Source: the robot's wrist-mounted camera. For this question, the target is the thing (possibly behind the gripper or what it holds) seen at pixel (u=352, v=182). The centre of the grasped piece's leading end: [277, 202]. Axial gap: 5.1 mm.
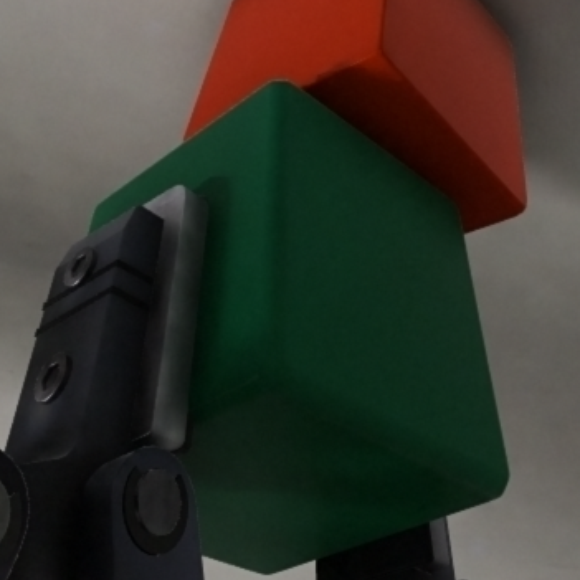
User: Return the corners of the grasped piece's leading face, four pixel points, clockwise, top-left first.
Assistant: [91, 203], [280, 67], [461, 201], [274, 302]
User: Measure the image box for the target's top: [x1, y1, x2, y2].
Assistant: [175, 49, 531, 281]
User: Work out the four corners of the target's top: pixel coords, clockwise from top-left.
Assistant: [175, 151], [379, 49], [531, 213], [331, 281]
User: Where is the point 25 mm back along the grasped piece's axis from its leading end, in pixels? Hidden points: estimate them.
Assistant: [274, 327]
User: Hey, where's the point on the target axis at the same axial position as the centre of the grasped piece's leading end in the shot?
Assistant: [349, 204]
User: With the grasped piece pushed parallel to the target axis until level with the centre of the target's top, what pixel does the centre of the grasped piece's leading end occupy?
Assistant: [281, 180]
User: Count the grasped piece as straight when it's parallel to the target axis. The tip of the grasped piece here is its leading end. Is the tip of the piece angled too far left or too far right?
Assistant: Too far left
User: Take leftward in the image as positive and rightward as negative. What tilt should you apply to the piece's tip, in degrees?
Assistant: -8°
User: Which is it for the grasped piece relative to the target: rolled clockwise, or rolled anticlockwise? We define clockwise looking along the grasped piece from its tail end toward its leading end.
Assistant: Anticlockwise
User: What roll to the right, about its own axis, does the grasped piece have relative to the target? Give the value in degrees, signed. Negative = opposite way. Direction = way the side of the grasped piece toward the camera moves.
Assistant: -4
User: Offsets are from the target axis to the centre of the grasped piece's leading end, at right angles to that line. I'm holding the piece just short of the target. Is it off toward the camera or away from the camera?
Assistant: It's off away from the camera.
